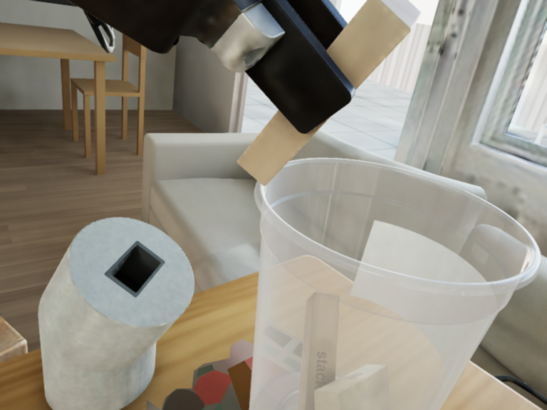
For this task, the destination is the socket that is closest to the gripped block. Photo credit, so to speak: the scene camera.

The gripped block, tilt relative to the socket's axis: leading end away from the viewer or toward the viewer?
away
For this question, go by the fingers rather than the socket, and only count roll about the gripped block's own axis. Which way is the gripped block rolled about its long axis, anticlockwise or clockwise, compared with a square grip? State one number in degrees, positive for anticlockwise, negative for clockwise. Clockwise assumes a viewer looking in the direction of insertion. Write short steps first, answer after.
Across its leading end, its midline runs from [248, 149] to [275, 172]
Square in the fingers, that would run from [248, 149] to [276, 172]
So it's rolled about 2° clockwise
So: -2
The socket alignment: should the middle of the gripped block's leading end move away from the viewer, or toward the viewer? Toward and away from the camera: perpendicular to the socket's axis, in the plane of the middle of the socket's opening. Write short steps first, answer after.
Leading end at [262, 161], socket at [136, 267]
Gap along the axis ≈ 83.6 mm
Pushed straight in, it lands at [169, 275]
Its miss has a component of 12.6 px away from the viewer
Scale that way ≈ 1.58 px/mm
Offset = 12.6 / 1.58 = 8.0 mm
So: toward
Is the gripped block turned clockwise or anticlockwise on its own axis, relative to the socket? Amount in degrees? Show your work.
Across its leading end, its midline runs from [248, 149] to [275, 172]
Matched to the socket, that would run from [248, 149] to [276, 172]
So it's rolled about 2° clockwise
So: clockwise, 2°
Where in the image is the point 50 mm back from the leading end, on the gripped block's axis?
[342, 68]
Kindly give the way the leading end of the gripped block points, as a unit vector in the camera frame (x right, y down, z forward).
[-0.54, 0.53, 0.65]
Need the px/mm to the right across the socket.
2.1
